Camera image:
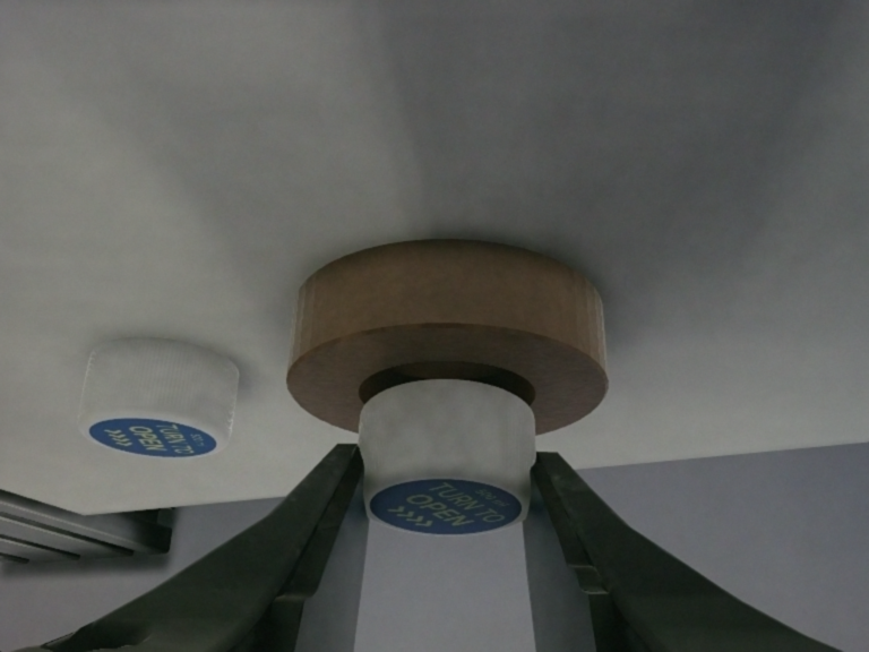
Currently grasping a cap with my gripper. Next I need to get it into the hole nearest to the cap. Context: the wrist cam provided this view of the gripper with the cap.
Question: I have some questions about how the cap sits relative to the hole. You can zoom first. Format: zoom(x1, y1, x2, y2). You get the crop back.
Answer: zoom(300, 280, 650, 630)
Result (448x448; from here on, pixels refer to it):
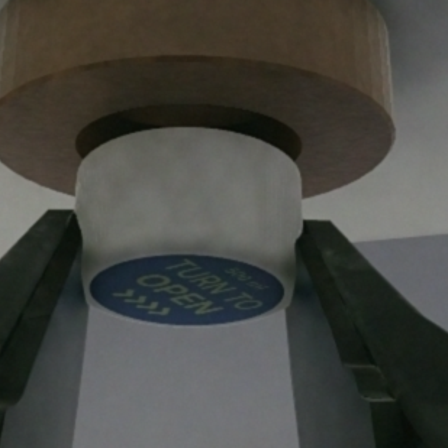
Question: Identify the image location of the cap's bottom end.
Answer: [188, 180]
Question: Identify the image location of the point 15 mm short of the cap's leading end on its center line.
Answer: [186, 286]
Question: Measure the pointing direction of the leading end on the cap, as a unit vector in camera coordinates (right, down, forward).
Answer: [0.02, -0.84, 0.55]
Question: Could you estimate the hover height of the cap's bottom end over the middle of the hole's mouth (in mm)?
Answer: 4.7 mm
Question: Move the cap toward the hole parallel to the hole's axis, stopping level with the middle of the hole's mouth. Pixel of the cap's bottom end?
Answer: [189, 148]
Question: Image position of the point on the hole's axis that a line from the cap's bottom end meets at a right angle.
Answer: [187, 181]
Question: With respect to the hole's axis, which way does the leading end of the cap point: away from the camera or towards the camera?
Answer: away
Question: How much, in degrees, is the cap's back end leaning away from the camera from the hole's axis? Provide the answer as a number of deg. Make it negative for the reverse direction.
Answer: -7
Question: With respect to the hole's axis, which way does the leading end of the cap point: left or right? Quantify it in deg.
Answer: 0°
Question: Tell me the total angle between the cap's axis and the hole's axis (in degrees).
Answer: 7°
